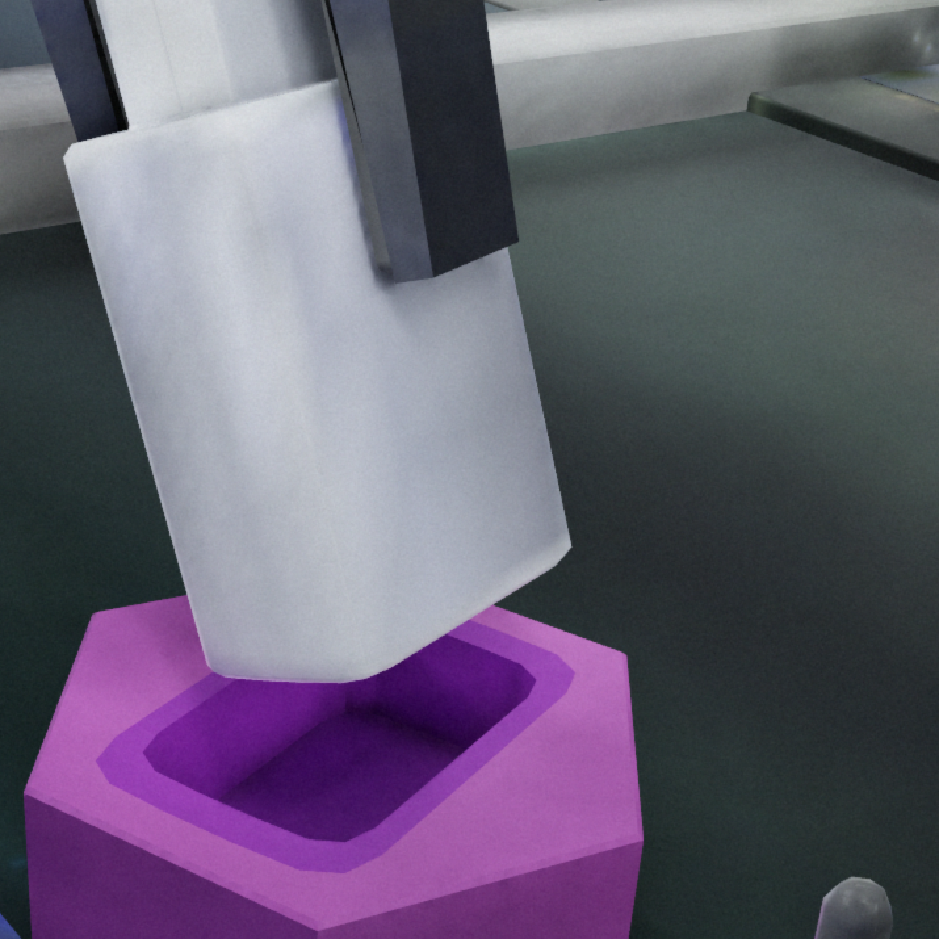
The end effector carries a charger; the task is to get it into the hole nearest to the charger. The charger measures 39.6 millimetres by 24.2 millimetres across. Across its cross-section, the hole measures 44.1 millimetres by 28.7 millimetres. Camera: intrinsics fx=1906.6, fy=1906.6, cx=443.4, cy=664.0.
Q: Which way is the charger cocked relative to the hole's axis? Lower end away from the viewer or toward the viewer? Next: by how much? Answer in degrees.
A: 13° toward

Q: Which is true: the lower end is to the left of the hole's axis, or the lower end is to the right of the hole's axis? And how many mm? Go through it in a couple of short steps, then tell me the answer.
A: Lower end at (396, 613), hole at (348, 714)
Gap along the axis ≈ 15.7 mm
Pushed straight in, it lands at (388, 735)
Its miss has a component of 41.9 px to the right
Scale that way ≈ 8.94 px/mm
Offset = 41.9 / 8.94 = 4.7 mm
So: 4.7 mm right

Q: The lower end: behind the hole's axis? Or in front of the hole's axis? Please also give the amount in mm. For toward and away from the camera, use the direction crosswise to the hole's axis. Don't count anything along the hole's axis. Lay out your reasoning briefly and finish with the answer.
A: Lower end at (396, 613), hole at (348, 714)
Gap along the axis ≈ 15.7 mm
Pushed straight in, it lands at (388, 735)
Its miss has a component of 19.0 px toward the viewer
Scale that way ≈ 4.91 px/mm
Offset = 19.0 / 4.91 = 3.9 mm
So: 3.9 mm in front

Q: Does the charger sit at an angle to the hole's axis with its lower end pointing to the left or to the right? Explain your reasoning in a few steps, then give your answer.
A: Lower end at (396, 613)
50 mm back along its center line: (279, 141)
If it were straight, that would be at (426, 149)
The difference has a component of 150.0 px to the left
At about 10.44 px/mm, that's 150.0 / 10.44 = 14.4 mm
Its upper end leans asin(14.4 / 50) = 17° that way, so its lower end points to the right
So: right

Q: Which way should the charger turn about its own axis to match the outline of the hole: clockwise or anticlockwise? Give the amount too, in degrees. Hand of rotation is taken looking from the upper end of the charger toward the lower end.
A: 5° anticlockwise

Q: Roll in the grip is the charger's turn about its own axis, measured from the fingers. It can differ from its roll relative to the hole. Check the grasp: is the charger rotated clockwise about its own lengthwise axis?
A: yes
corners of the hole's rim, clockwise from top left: (121, 758), (353, 599), (553, 674), (341, 856)
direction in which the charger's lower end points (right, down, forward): [0.22, 0.92, 0.31]
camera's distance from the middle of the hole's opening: 21.5 cm
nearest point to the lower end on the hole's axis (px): (354, 593)
